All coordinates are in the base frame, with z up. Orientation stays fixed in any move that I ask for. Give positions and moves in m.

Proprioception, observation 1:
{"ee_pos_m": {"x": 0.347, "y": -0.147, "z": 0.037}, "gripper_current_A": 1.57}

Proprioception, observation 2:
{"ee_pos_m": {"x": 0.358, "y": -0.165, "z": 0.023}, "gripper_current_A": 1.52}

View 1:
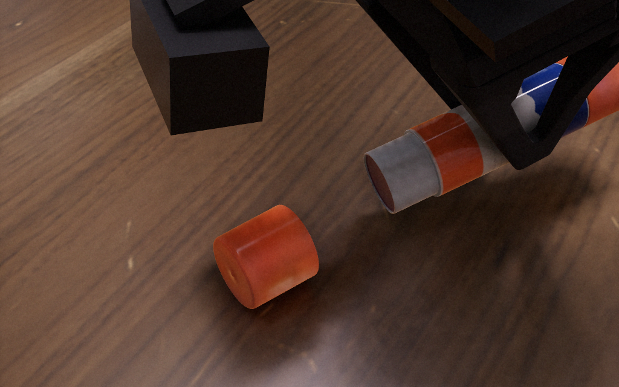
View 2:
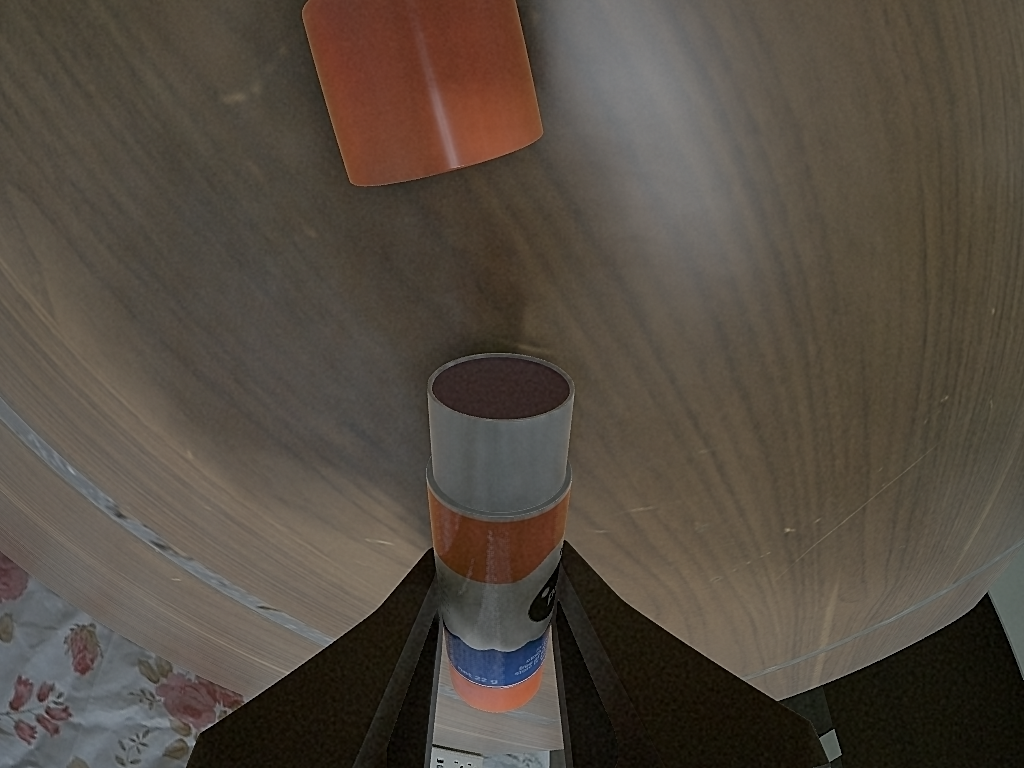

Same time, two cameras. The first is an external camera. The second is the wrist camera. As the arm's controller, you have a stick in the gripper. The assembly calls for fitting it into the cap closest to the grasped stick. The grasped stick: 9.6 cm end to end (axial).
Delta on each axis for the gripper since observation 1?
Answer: {"x": 0.011, "y": -0.018, "z": -0.014}

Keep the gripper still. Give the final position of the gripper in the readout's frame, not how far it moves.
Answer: {"x": 0.358, "y": -0.165, "z": 0.023}
